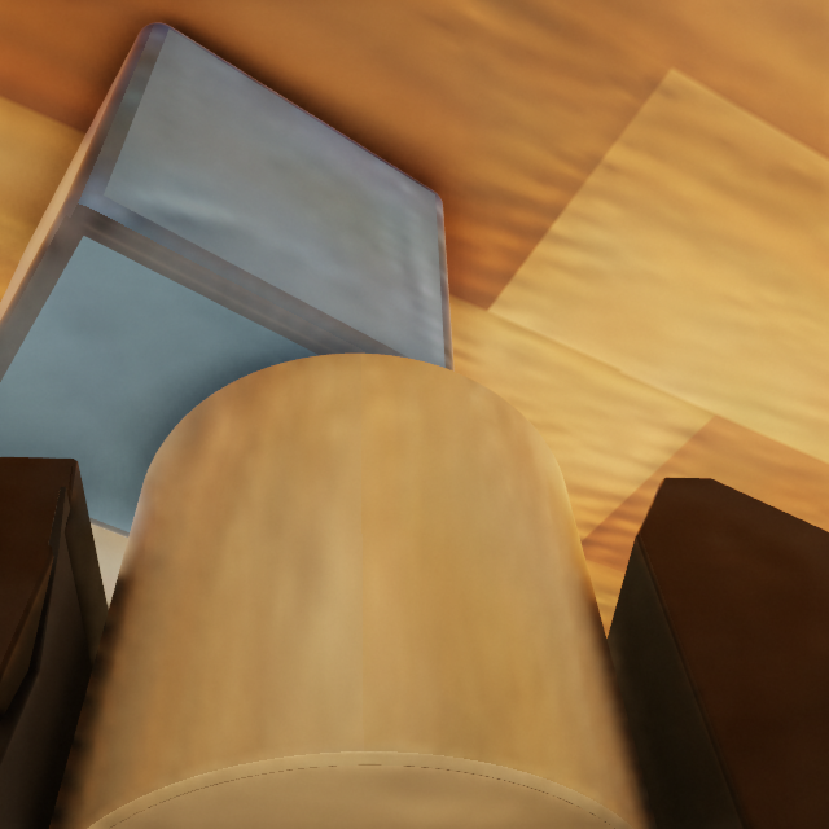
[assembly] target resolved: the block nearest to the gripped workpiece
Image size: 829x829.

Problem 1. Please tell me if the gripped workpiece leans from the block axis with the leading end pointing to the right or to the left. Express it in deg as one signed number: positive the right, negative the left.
0
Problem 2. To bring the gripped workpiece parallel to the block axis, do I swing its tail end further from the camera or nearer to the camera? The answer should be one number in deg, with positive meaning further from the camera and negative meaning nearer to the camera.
8
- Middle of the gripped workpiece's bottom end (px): (356, 526)
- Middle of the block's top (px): (186, 437)
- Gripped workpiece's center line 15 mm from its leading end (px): (356, 705)
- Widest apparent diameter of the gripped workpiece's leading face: 425 px
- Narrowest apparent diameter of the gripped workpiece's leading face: 316 px
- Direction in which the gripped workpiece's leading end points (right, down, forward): [-0.05, -0.59, 0.81]
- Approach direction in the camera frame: [-0.02, -0.70, 0.72]
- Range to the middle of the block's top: 7.5 cm
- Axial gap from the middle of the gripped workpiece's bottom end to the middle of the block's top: 8.2 mm
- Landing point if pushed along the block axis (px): (359, 442)
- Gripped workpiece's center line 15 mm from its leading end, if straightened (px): (349, 726)
